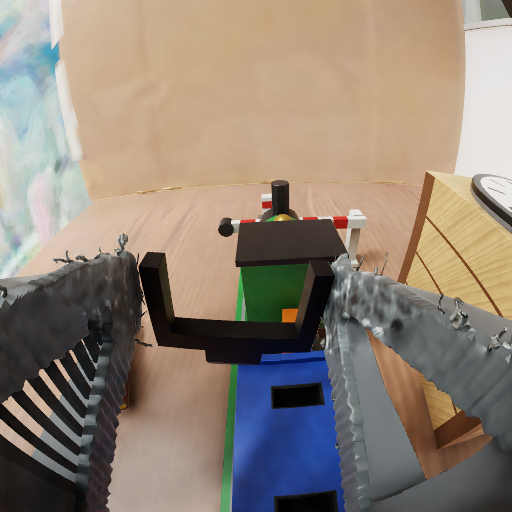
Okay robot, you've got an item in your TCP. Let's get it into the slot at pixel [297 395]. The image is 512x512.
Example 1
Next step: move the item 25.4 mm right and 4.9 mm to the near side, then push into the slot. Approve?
No. Swing the item's back end 8° left and 4° to the near side, pivoting on its bottom. Then make that move, and slide it straight in.
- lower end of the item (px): (233, 358)
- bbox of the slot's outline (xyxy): [273, 384, 322, 406]
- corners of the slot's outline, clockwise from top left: (273, 387), (319, 384), (322, 402), (273, 406)
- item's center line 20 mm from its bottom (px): (234, 322)
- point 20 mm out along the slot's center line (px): (300, 376)
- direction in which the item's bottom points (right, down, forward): [-0.08, 0.85, 0.52]
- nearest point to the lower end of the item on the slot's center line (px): (302, 364)
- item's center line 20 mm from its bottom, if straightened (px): (225, 325)
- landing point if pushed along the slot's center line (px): (241, 389)
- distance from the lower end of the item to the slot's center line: 25.9 mm
